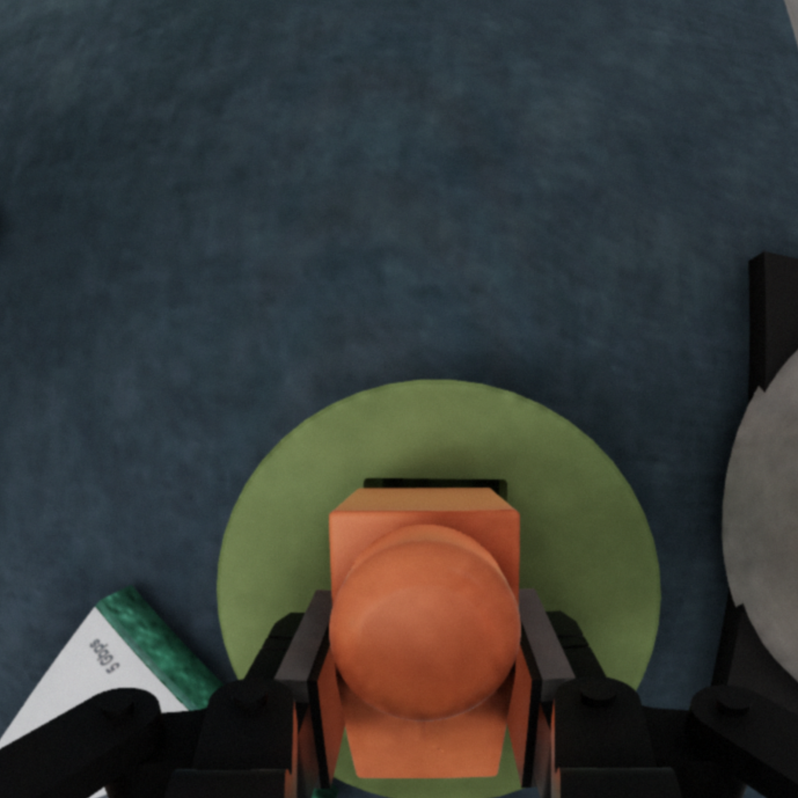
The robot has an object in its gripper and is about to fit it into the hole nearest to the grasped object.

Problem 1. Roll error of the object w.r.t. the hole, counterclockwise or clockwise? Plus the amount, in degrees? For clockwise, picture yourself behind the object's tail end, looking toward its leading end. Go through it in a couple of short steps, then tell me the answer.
Across its leading end, its midline runs from (360, 622) to (493, 621)
Matched to the hole, that would run from (360, 621) to (493, 622)
So it's rolled about 1° counterclockwise
Final answer: 1° counterclockwise

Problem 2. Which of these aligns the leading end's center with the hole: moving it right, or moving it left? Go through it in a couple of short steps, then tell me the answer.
Leading end at (426, 622), hole at (434, 615)
Gap along the axis ≈ 4.1 mm
Pushed straight in, it lands at (427, 617)
Its miss has a component of 6.2 px left
Scale that way ≈ 4.17 px/mm
Offset = 6.2 / 4.17 = 1.5 mm
Final answer: right

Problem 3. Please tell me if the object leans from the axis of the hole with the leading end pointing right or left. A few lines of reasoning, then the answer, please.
Leading end at (426, 622)
50 mm back along its center line: (422, 728)
If it were straight, that would be at (403, 722)
The difference has a component of 19.3 px right
At about 6.6 px/mm, that's 19.3 / 6.6 = 2.9 mm
Its tail end leans asin(2.9 / 50) = 3° that way, so its leading end points left
Final answer: left

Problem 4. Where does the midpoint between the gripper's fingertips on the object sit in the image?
(425, 646)

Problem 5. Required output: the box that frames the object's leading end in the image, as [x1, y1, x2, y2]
[355, 486, 494, 738]

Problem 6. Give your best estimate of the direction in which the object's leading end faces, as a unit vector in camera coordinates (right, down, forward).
[0.00, -0.05, 1.00]

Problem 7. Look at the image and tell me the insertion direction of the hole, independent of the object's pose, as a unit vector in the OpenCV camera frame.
[0.06, -0.03, 1.00]

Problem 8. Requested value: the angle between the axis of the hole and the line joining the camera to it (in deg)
18
